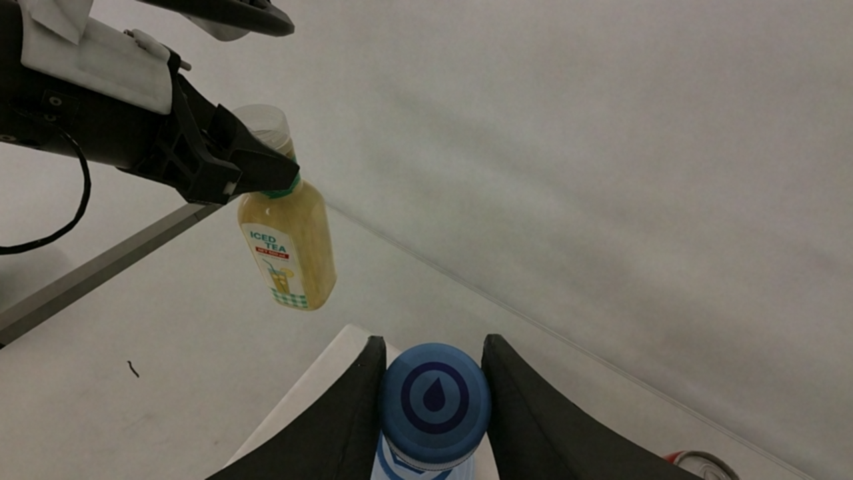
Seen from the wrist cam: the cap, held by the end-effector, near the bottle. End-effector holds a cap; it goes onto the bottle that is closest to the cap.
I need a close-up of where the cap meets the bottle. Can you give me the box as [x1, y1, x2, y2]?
[360, 270, 570, 480]
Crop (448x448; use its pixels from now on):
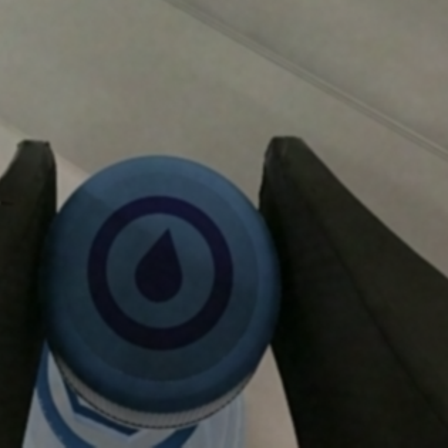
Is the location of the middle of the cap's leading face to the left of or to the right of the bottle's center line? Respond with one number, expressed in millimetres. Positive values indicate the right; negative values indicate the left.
+2.9
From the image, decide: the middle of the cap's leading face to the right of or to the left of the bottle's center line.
Right
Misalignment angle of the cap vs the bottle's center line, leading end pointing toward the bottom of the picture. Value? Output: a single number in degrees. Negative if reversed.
-1
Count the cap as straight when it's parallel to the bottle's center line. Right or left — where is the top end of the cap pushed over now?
It is pushed over to the left.
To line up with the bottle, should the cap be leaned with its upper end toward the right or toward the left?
Its upper end should be leaned toward the right.
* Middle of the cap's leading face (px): (156, 296)
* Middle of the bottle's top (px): (126, 347)
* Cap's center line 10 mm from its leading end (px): (159, 275)
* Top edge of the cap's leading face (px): (155, 184)
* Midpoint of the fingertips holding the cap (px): (155, 208)
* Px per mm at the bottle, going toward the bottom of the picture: 6.5
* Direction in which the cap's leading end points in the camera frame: [-0.02, 0.63, 0.77]
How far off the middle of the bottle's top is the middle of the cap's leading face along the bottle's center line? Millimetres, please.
Unclear from nearly end-on: about 30 to 45 mm. A side view would settle it.
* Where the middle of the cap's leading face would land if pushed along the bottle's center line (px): (143, 348)
